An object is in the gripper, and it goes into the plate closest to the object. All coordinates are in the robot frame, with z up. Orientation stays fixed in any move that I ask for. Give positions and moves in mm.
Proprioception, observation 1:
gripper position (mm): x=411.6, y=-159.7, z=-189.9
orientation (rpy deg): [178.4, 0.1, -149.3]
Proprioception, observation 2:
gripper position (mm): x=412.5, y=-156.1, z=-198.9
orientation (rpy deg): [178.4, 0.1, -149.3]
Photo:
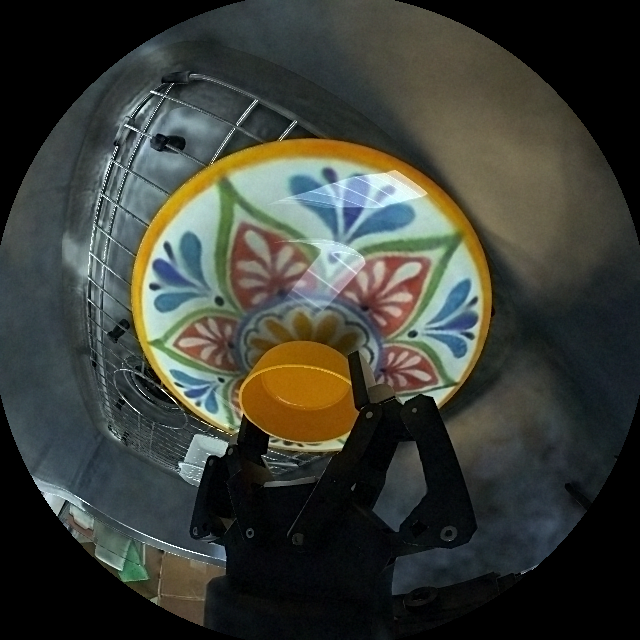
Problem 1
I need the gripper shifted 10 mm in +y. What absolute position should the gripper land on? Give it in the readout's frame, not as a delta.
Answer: x=412.5, y=-146.1, z=-198.9

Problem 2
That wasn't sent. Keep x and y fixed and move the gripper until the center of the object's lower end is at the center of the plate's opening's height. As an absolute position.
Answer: x=412.5, y=-156.1, z=-202.5
